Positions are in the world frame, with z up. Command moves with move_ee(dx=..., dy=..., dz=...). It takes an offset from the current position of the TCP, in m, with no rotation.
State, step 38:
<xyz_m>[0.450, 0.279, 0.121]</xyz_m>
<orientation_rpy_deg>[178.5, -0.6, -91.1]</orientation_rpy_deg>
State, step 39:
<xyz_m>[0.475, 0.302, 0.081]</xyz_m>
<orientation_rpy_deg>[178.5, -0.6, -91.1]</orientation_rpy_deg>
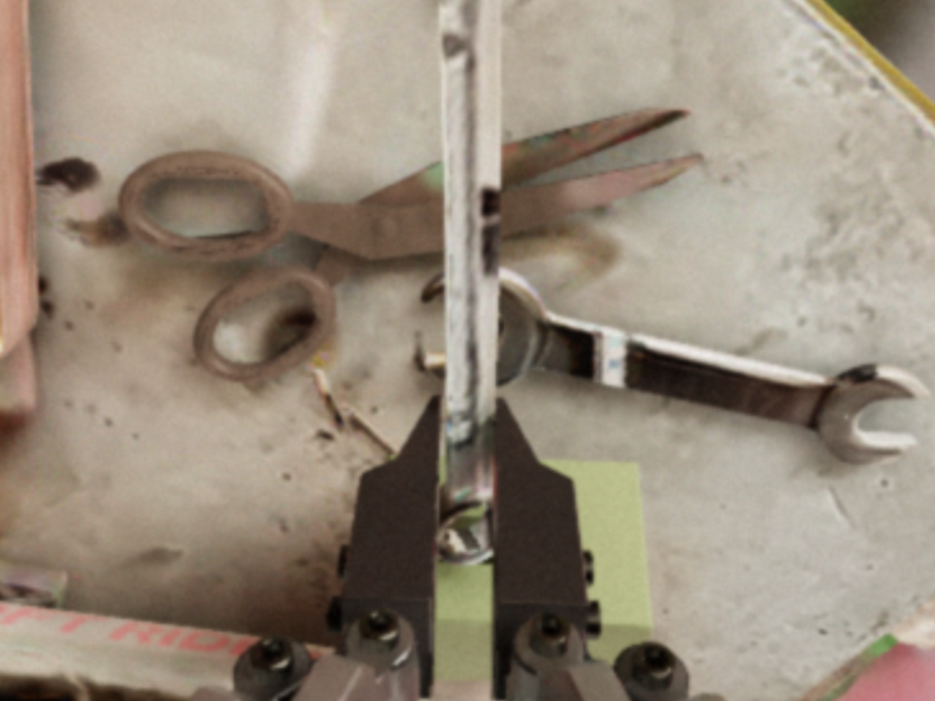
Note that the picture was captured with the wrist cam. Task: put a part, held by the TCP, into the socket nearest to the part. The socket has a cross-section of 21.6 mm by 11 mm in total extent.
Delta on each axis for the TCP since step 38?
[0.025, 0.023, -0.040]
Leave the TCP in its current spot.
move_ee(dx=0.000, dy=0.000, dz=0.000)
